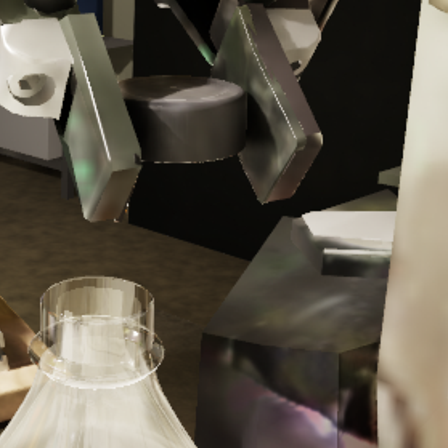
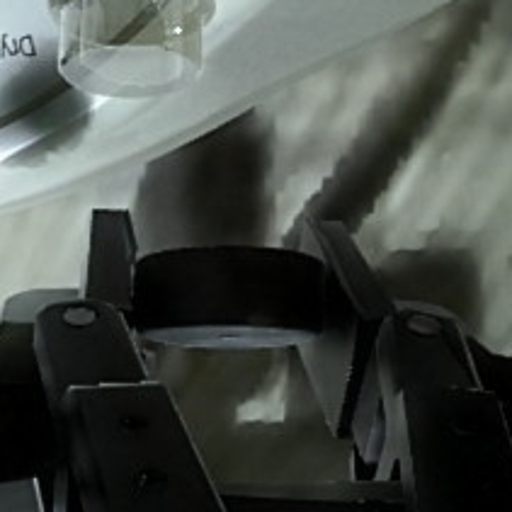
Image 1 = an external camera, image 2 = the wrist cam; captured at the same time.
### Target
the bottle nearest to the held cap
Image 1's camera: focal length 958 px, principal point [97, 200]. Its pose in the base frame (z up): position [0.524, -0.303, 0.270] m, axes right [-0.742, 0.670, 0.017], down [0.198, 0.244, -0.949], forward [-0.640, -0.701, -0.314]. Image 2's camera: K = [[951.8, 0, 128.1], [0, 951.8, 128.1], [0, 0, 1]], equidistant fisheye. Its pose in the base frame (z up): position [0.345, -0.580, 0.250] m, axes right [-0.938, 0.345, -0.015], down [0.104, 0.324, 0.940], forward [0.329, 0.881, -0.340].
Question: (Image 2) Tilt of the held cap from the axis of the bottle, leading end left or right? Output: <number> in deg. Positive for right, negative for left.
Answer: 1
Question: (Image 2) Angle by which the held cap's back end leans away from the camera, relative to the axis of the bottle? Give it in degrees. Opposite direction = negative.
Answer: 0
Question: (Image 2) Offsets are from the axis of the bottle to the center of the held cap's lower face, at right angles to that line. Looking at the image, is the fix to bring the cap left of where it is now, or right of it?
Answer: The fix is to bring it left.
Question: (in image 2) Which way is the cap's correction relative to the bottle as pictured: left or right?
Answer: Left
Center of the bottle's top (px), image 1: [97, 296]
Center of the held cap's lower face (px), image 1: [172, 143]
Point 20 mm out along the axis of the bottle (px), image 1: [99, 208]
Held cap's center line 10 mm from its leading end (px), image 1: [173, 96]
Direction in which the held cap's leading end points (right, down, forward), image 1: [0.00, 0.95, 0.32]
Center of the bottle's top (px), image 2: [130, 73]
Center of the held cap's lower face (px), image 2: [229, 265]
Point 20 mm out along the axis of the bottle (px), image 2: [128, 187]
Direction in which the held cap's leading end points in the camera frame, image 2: [0.04, -0.94, 0.34]
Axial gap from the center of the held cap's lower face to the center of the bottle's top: 32.7 mm
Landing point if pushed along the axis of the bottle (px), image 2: [226, 75]
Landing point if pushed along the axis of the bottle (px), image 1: [166, 286]
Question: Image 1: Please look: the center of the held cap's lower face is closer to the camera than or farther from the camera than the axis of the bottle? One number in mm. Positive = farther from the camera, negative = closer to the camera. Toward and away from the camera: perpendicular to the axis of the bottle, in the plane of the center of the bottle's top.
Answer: 6.6
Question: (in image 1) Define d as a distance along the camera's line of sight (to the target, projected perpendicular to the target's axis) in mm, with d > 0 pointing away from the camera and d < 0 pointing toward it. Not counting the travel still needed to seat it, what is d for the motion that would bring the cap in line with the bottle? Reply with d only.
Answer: -6.6
